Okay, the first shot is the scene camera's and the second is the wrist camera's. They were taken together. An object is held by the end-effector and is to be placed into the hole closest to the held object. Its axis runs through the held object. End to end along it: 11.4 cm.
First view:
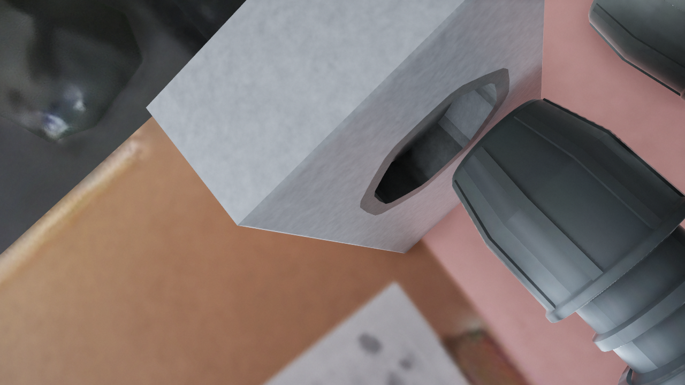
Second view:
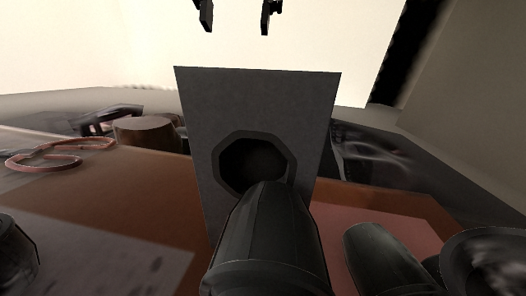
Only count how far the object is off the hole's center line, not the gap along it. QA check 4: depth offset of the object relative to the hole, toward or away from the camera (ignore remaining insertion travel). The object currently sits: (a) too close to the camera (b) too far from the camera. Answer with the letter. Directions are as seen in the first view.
b
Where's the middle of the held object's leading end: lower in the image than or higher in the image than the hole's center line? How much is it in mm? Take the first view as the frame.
12 mm higher
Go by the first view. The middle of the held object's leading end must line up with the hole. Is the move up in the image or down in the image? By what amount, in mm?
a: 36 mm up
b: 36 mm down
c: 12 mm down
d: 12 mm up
c
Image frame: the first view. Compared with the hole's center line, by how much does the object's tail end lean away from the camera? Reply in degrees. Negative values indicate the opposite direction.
1
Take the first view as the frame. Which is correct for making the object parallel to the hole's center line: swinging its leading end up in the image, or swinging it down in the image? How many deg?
0°
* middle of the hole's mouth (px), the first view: (437, 147)
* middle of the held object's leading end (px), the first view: (494, 142)
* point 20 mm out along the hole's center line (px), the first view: (491, 202)
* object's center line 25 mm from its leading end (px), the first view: (560, 205)
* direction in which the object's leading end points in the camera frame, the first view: [-0.63, -0.71, 0.31]
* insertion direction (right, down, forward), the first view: [-0.63, -0.71, 0.32]
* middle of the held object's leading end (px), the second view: (272, 201)
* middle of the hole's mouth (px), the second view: (253, 170)
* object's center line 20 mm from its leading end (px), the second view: (270, 233)
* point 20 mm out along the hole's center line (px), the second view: (246, 195)
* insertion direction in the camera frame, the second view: [0.11, -0.45, 0.89]
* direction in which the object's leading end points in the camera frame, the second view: [0.11, -0.46, 0.88]
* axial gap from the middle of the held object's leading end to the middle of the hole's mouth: 6 mm
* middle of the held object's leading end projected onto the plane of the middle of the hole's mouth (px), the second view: (273, 195)
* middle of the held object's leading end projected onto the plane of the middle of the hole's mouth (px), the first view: (480, 128)
